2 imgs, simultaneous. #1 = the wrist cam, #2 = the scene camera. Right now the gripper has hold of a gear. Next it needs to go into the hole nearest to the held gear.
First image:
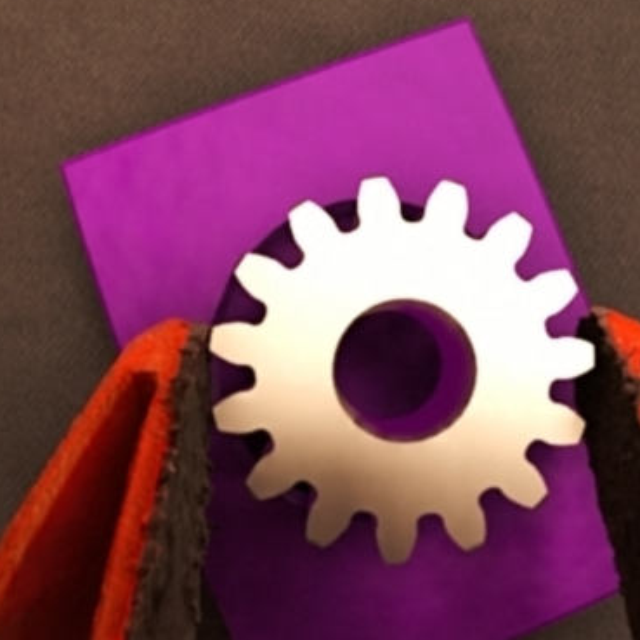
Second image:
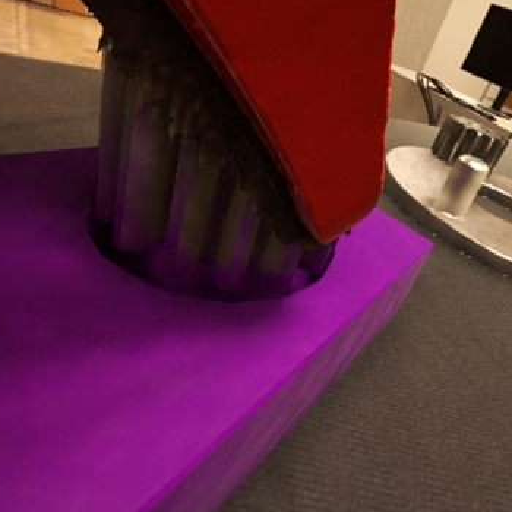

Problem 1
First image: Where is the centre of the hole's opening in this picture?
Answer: [370, 360]

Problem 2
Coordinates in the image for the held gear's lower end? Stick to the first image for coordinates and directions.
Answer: [386, 364]

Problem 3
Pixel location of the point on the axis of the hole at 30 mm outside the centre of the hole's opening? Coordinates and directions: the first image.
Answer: [385, 367]

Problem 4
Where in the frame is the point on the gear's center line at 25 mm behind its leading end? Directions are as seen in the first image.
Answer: [404, 370]

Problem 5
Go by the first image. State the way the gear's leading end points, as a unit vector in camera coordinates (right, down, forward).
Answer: [-0.05, 0.20, 0.98]

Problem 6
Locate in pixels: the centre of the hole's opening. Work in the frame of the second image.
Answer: [224, 218]

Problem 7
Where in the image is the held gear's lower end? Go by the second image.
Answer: [228, 214]

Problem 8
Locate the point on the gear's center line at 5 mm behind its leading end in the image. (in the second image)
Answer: [233, 191]

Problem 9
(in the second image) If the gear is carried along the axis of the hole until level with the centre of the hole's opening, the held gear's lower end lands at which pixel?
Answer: [225, 224]

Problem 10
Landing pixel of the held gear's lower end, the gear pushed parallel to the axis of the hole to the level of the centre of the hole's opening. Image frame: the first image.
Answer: [385, 364]

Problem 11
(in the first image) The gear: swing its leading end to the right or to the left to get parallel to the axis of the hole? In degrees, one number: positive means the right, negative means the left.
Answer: 0

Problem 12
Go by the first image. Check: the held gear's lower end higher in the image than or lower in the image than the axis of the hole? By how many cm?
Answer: 0.0 cm

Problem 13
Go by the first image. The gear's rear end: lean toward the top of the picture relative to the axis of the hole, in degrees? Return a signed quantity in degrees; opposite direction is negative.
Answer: 0

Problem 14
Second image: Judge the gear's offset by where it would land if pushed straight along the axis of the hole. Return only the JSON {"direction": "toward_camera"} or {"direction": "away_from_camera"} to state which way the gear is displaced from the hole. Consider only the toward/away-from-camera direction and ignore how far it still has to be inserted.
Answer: {"direction": "toward_camera"}
